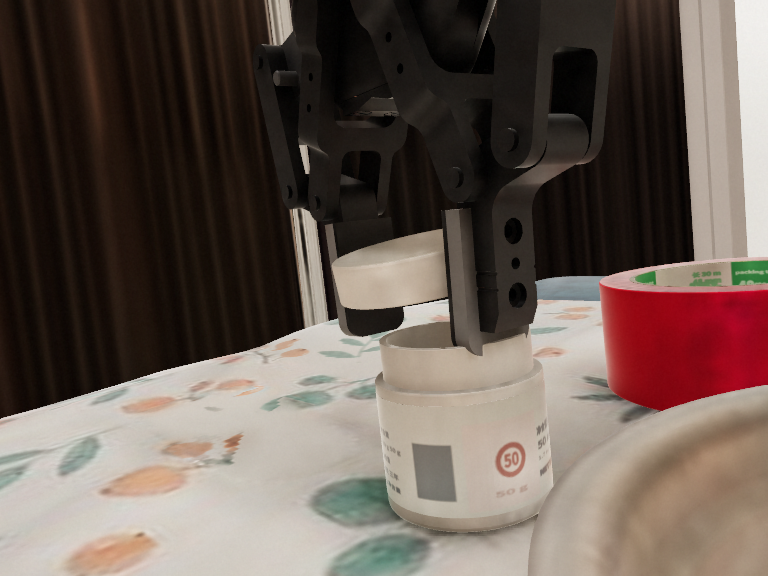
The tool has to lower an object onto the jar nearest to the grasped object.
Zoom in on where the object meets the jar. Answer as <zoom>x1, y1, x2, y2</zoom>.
<zoom>230, 110, 570, 450</zoom>
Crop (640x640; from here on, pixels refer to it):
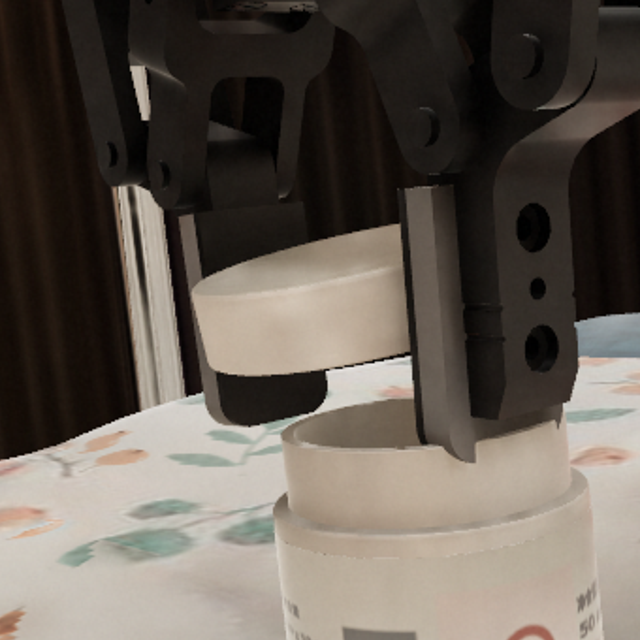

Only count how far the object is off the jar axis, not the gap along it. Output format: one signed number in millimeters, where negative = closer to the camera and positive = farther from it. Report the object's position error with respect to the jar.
9

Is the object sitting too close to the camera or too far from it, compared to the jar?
Too far

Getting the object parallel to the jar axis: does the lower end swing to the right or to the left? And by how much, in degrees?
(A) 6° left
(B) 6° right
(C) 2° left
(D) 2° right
A

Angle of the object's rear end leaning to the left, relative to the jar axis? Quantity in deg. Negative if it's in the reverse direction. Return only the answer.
6

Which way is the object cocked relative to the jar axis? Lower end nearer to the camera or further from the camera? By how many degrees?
5° further

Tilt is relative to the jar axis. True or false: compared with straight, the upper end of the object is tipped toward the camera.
True
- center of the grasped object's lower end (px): [365, 326]
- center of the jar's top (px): [420, 418]
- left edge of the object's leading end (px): [209, 359]
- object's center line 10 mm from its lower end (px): [351, 265]
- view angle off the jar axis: 79°
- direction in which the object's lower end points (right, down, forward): [0.22, 0.96, 0.18]
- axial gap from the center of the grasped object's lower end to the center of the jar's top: 14 mm
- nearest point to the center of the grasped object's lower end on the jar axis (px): [411, 328]
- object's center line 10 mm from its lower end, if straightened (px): [358, 263]
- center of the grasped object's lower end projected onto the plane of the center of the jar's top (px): [374, 412]
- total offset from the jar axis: 11 mm
